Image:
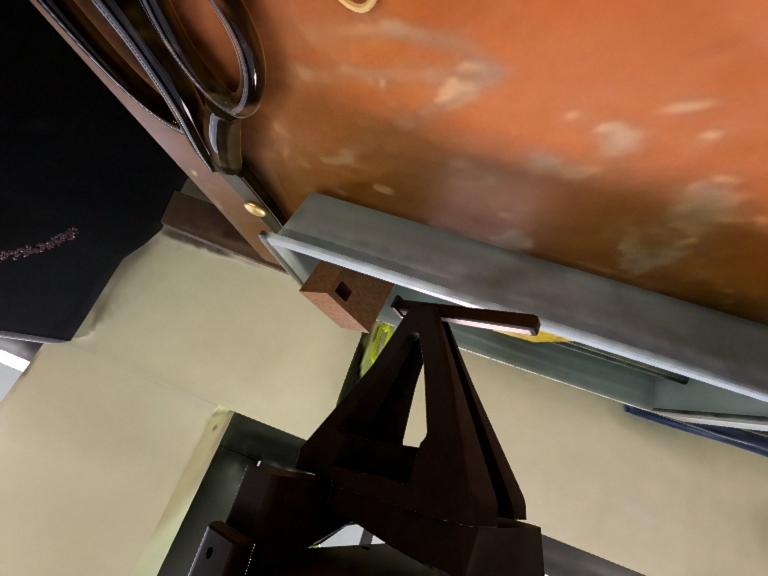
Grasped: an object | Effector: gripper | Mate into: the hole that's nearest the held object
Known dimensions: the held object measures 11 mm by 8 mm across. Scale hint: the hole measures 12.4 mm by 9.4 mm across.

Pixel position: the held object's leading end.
x=397, y=306
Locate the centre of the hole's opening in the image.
x=343, y=291
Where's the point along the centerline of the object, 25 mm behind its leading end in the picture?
x=437, y=311
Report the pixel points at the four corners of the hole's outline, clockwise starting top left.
x=341, y=280, x=352, y=291, x=345, y=302, x=334, y=291
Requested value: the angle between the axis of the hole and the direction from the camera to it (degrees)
38.8
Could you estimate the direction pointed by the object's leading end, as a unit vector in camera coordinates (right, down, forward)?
[-0.70, -0.06, 0.71]
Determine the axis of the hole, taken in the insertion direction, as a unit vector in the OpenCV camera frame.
[-0.73, -0.03, 0.68]
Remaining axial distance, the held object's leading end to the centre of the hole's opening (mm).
54.8 mm
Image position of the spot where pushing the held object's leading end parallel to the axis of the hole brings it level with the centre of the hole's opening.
x=334, y=300
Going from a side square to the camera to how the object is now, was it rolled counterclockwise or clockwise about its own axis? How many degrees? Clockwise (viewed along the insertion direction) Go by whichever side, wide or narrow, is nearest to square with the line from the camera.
29.2° clockwise
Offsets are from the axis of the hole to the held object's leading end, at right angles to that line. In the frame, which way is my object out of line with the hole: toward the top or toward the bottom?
bottom
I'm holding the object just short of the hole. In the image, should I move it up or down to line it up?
up
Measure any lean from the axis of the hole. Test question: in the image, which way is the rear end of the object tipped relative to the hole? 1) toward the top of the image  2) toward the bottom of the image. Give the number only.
2
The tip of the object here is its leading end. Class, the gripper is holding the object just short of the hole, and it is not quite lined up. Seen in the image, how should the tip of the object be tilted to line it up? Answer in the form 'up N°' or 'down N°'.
down 1.9°
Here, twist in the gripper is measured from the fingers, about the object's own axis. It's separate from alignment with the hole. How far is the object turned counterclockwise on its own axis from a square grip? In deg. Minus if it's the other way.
-5.5
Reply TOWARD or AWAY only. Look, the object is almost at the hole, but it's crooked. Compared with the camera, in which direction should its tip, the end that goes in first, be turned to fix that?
TOWARD
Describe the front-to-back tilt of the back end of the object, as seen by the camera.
Leaning toward the camera
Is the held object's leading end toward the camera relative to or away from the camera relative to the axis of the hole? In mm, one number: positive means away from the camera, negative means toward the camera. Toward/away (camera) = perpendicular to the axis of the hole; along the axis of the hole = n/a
-6.9
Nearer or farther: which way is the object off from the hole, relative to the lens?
Nearer
